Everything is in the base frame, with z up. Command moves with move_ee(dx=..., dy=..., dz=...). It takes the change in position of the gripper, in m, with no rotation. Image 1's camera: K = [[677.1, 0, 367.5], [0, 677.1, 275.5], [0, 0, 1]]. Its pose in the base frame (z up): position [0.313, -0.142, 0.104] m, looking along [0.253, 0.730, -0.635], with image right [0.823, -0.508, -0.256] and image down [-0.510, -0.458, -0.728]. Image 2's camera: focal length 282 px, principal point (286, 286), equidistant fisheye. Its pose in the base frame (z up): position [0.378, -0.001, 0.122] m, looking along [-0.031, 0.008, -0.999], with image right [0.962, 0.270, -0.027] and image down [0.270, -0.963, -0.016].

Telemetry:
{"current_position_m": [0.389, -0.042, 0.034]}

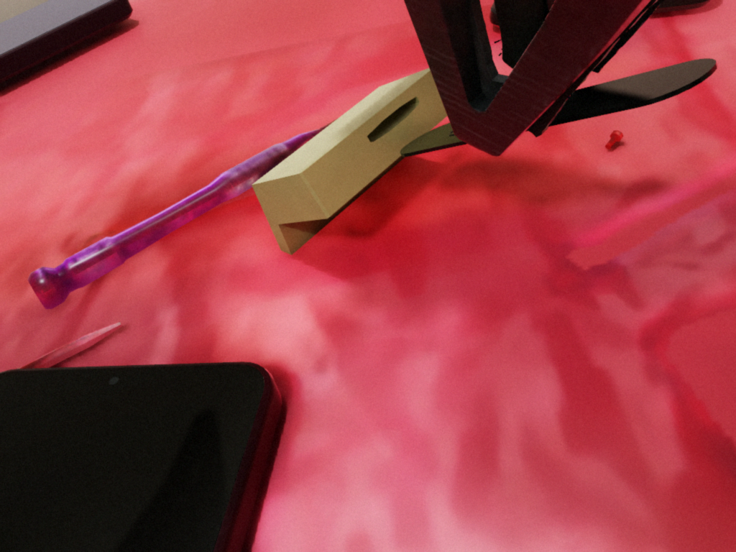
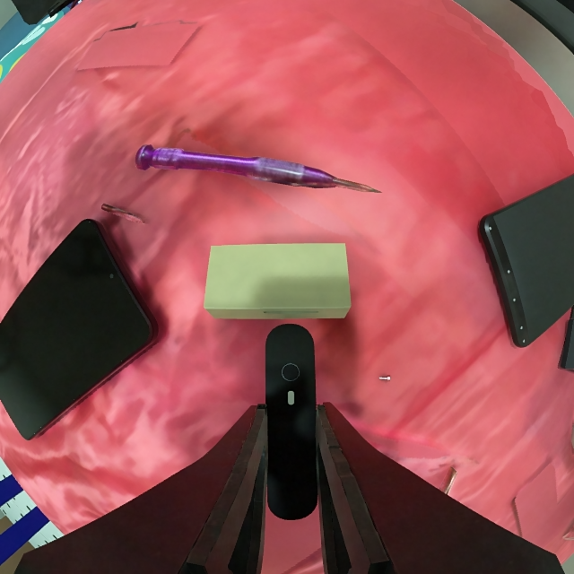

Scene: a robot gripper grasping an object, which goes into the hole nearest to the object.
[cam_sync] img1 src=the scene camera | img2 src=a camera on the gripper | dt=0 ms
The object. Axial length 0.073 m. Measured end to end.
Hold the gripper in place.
move_ee(dx=0.000, dy=0.000, dz=0.000)
